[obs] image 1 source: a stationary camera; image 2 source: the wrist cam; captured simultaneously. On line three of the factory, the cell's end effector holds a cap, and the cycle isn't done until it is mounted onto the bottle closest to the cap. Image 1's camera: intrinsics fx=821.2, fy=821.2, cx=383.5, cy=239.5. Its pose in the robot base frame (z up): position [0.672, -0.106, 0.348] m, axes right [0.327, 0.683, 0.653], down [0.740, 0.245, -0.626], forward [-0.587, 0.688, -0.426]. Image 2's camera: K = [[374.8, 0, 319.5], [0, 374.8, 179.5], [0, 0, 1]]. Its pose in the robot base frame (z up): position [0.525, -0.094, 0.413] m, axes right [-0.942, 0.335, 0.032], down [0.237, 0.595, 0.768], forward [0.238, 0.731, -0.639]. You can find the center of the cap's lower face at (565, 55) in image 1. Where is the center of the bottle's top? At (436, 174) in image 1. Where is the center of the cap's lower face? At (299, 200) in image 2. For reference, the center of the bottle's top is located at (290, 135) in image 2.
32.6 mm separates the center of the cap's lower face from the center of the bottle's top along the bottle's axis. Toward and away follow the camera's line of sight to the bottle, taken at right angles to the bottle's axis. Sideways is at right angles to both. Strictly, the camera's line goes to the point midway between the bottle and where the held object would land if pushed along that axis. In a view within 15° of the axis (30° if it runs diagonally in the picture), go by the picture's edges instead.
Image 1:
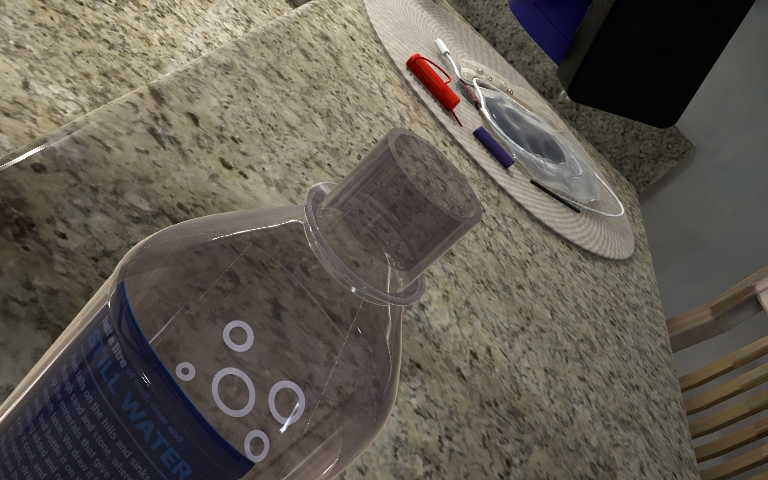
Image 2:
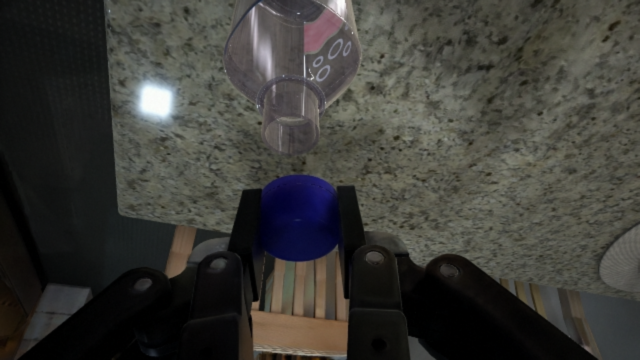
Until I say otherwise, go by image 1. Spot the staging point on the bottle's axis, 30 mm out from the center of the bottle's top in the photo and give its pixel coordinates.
(548, 65)
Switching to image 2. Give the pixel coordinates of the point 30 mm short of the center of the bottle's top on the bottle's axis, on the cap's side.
(289, 190)
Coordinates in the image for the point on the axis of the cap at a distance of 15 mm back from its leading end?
(299, 233)
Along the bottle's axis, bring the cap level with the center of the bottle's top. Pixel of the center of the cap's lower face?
(299, 140)
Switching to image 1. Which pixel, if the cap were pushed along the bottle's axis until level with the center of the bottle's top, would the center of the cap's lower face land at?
(444, 172)
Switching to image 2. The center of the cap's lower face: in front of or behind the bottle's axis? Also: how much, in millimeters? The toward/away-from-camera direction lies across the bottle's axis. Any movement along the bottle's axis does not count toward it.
behind, 2.7 mm
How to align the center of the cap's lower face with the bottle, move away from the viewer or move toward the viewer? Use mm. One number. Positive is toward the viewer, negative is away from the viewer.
2.7
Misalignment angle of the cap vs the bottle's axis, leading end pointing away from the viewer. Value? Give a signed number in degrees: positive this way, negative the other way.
1
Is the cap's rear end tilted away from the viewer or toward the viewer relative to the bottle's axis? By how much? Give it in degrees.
toward, 1°
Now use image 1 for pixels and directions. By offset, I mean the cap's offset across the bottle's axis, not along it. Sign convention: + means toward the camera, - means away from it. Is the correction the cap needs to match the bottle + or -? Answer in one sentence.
The correction is +.
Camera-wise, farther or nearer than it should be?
Farther
